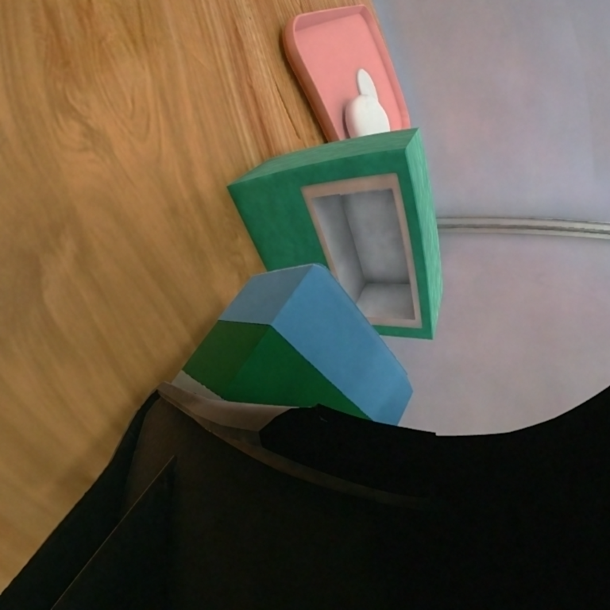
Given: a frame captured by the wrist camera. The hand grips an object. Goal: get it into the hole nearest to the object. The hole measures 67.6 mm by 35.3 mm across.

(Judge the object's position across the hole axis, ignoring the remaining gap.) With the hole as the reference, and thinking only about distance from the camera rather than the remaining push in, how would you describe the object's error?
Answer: Closer to the camera than the target
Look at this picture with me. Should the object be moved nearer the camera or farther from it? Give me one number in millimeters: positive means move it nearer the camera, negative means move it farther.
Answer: -3 mm
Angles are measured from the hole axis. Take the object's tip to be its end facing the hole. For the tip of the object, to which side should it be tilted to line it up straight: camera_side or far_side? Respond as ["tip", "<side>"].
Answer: ["tip", "far_side"]
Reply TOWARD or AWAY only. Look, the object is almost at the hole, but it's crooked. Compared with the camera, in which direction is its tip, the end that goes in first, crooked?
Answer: TOWARD
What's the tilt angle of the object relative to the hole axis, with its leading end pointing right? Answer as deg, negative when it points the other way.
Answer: 4
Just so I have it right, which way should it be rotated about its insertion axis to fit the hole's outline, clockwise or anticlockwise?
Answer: Clockwise
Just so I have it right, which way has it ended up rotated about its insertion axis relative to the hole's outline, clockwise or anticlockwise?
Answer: Anticlockwise
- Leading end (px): (345,326)
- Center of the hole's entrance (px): (368,262)
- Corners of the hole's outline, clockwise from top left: (310,198), (392,187), (415,320), (350,315)
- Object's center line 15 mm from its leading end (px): (323,362)
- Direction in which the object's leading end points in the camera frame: [0.51, -0.75, 0.41]
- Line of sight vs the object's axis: 65 degrees
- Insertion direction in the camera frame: [0.43, -0.67, 0.61]
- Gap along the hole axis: 40 mm
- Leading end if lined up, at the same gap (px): (335,328)
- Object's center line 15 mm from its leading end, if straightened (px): (328,360)
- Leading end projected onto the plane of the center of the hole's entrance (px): (376,260)
